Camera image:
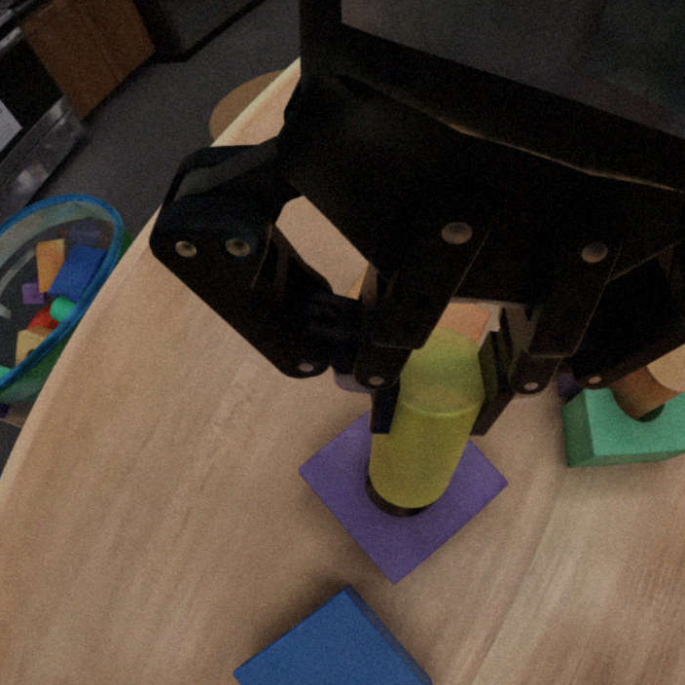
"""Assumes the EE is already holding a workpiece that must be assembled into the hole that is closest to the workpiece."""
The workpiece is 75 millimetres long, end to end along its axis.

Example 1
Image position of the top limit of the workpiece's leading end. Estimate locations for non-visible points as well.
[406, 435]

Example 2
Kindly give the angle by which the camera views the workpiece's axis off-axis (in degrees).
28.0

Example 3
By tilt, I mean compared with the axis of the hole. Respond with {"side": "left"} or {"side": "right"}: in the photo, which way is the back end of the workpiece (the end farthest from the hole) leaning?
{"side": "right"}

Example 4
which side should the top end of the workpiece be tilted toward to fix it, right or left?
left

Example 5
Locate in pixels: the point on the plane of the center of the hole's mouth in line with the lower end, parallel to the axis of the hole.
[408, 474]

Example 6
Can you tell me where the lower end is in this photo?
[409, 470]

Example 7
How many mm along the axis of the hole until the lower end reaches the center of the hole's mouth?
Hard to tell when looking along the axis: about 2 to 26 mm. A side view would help.

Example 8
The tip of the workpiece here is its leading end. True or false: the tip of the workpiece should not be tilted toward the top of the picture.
False

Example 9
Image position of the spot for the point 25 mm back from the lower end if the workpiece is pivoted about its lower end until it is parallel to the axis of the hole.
[412, 461]

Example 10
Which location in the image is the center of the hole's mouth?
[403, 477]

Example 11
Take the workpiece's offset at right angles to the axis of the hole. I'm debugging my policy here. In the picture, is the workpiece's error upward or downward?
Upward

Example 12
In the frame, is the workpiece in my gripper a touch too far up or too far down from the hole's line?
up
